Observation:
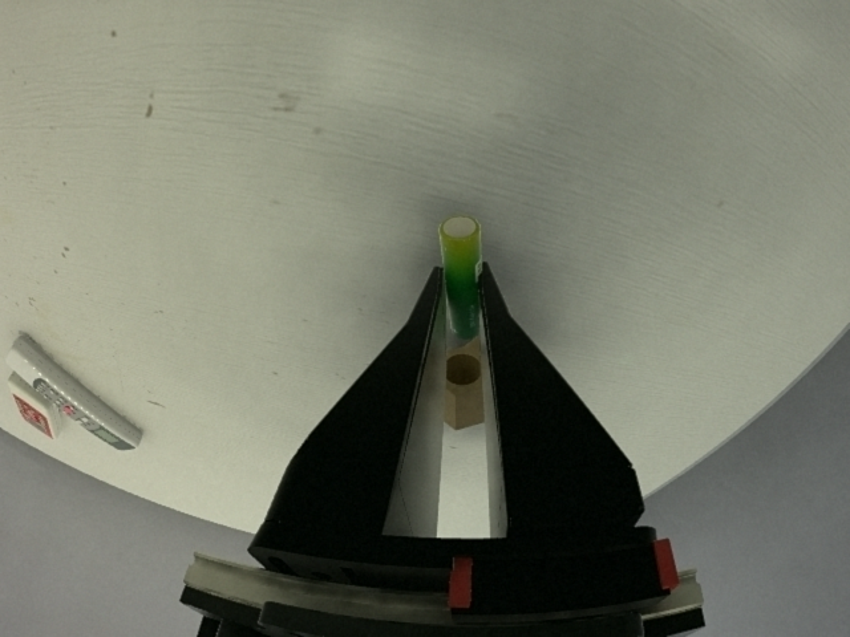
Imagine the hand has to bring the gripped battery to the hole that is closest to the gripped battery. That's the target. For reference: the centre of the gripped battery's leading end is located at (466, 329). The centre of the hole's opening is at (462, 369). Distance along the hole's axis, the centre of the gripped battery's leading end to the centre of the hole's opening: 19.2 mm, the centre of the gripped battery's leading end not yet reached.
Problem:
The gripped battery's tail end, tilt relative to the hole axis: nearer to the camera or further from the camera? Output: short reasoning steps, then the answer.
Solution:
If it were straight, the gripped battery would be seen about 44° from end-on
It's seen about 34° from end-on
Its tail end leans 44 - 34 = 10° nearer to the camera, so its leading end points further from the camera
=> Nearer
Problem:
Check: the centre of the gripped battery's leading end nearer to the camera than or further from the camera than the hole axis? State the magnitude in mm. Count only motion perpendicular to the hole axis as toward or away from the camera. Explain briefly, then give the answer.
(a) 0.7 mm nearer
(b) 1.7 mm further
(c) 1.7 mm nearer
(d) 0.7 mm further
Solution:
Leading end at (466, 329), hole at (462, 369)
Gap along the axis ≈ 19.2 mm
Pushed straight in, it lands at (466, 365)
Its miss has a component of 3.6 px further from the camera
Scale that way ≈ 2.16 px/mm
Offset = 3.6 / 2.16 = 1.7 mm
=> b
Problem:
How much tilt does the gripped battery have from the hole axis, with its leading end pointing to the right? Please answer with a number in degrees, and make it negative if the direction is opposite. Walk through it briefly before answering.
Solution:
Leading end at (466, 329)
30 mm back along its center line: (462, 266)
If it were straight, that would be at (467, 255)
The difference has a component of 5.0 px to the left
At about 3.63 px/mm, that's 5.0 / 3.63 = 1.4 mm
Its tail end leans asin(1.4 / 30) = 3° that way, so its leading end points to the right
=> 3
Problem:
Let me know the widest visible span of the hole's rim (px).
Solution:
39 px
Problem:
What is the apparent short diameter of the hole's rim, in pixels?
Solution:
31 px
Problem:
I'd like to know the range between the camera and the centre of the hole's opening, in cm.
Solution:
14.7 cm
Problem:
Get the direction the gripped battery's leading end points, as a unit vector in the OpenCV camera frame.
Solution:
[0.12, 0.59, 0.80]
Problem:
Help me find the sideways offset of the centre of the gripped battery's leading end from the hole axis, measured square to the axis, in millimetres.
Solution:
2.2 mm
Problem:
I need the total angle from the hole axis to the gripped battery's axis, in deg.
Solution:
10°
